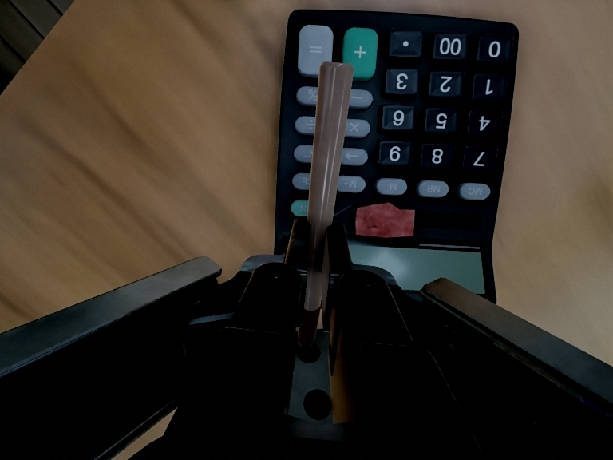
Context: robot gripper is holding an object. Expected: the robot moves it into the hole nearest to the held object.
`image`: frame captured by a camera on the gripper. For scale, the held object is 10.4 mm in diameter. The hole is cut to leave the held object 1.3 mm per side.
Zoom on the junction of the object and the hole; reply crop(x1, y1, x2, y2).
crop(250, 300, 350, 400)
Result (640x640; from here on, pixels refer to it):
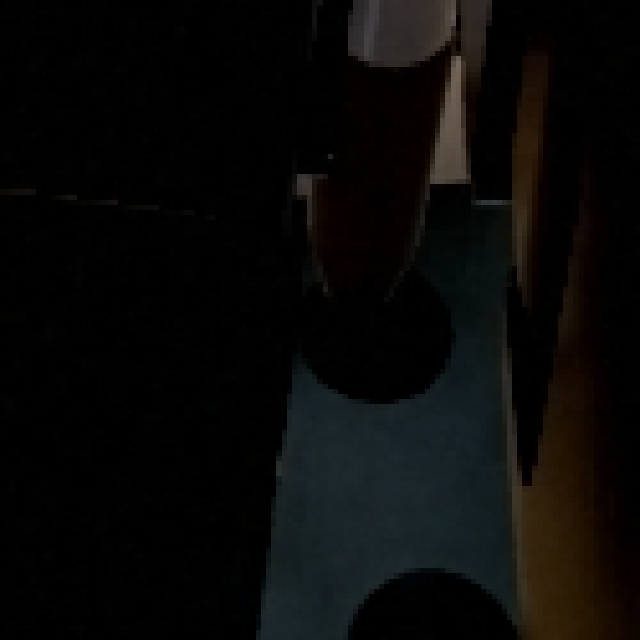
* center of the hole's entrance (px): (375, 329)
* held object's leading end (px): (355, 309)
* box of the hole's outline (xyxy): [297, 260, 453, 403]
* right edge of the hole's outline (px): (453, 340)
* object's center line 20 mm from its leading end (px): (373, 147)
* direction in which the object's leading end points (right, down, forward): [-0.07, 0.85, 0.52]
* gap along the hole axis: 2.1 mm
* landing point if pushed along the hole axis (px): (353, 325)
